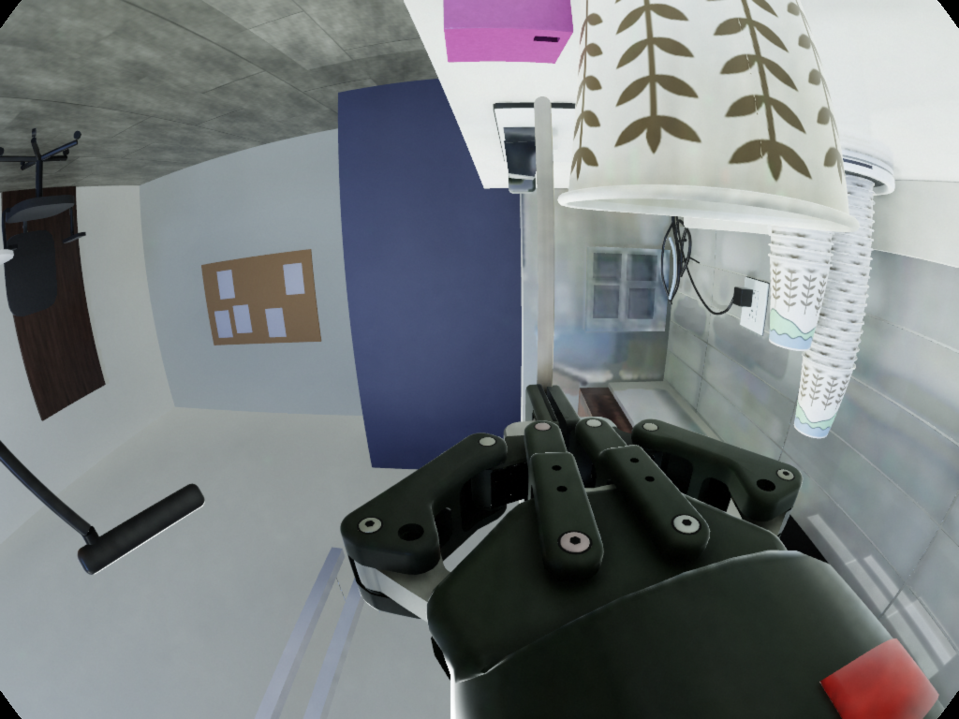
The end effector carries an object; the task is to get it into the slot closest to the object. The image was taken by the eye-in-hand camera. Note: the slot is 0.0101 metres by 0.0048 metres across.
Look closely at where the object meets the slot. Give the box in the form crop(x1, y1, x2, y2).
crop(470, 10, 630, 170)
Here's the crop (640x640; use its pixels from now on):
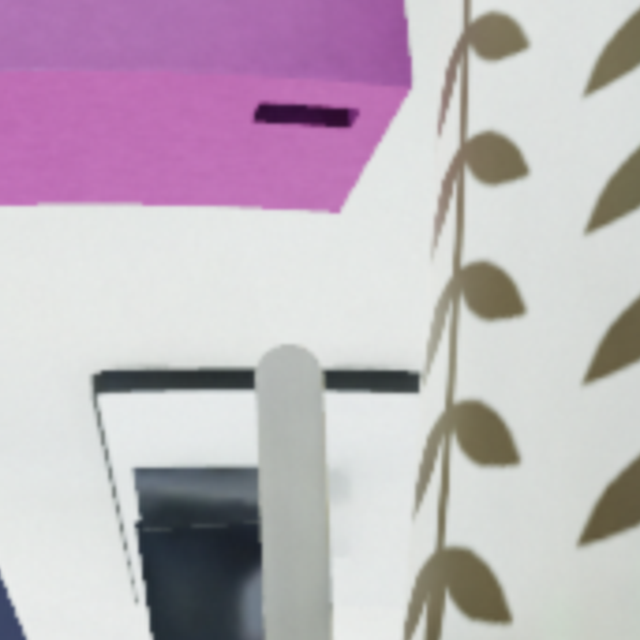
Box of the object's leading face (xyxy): [257, 341, 317, 350]
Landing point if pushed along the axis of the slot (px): (274, 124)

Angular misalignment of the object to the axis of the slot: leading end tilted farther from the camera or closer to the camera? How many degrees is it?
0°
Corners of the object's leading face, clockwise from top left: (257, 346), (313, 341), (317, 345), (261, 350)
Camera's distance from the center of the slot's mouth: 17.5 cm
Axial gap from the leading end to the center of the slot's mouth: 25.5 mm
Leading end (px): (287, 345)
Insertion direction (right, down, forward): [-0.03, -0.95, -0.32]
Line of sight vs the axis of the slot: 63°
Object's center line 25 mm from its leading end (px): (297, 584)
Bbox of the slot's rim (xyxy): [251, 102, 361, 128]
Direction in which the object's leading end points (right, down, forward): [-0.03, -0.94, -0.33]
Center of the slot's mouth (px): (305, 115)

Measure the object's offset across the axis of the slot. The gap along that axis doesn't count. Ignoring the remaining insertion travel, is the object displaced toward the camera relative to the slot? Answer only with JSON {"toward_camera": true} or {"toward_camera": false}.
{"toward_camera": false}

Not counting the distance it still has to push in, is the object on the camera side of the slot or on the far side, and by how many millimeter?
On the far side, 1.9 mm.
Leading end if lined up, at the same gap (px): (320, 339)

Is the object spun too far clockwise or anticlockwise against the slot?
anticlockwise

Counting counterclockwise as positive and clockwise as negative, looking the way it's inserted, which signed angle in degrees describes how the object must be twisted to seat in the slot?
-26°
